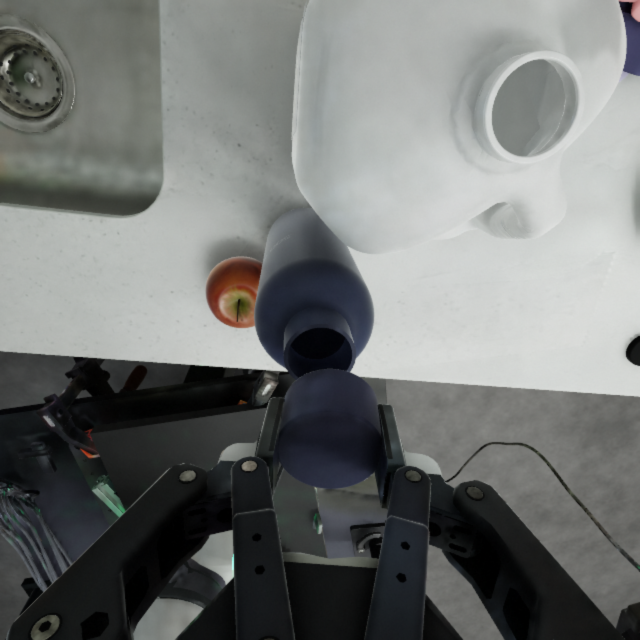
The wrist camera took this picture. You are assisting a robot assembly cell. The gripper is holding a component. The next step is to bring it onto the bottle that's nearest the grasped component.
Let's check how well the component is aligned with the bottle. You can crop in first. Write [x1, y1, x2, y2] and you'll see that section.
[220, 240, 450, 470]
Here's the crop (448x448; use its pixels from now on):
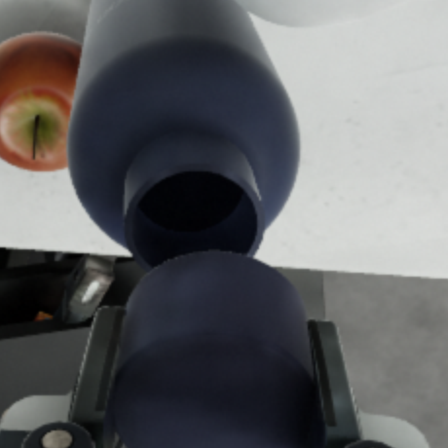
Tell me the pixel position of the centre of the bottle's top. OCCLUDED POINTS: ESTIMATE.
[194, 227]
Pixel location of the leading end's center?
[215, 324]
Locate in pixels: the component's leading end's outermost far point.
[226, 393]
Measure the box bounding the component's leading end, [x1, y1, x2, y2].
[124, 248, 308, 393]
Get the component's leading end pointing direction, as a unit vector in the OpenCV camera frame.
[0.04, -0.47, 0.88]
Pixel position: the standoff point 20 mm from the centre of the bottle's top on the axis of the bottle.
[200, 270]
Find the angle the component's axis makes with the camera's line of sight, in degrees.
40°
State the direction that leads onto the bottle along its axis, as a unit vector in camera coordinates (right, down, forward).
[-0.07, -0.42, 0.90]
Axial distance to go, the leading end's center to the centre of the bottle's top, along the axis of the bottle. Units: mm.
29 mm
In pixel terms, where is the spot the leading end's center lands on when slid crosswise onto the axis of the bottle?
[203, 291]
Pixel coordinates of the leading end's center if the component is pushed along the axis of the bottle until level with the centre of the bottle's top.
[205, 258]
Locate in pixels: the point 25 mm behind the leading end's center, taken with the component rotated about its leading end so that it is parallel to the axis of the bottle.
[227, 400]
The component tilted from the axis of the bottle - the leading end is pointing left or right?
Right
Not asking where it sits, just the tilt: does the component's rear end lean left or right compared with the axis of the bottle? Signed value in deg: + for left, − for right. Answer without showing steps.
7
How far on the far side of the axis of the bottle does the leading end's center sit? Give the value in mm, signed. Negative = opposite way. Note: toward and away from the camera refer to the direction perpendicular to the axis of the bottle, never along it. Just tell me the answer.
10
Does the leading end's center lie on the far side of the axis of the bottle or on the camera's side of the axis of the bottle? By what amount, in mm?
Far side, 10 mm
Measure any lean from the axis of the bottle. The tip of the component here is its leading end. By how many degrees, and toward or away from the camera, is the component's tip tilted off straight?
2 degrees, toward the camera.
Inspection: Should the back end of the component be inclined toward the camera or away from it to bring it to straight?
The back end should be inclined 2° toward the camera.
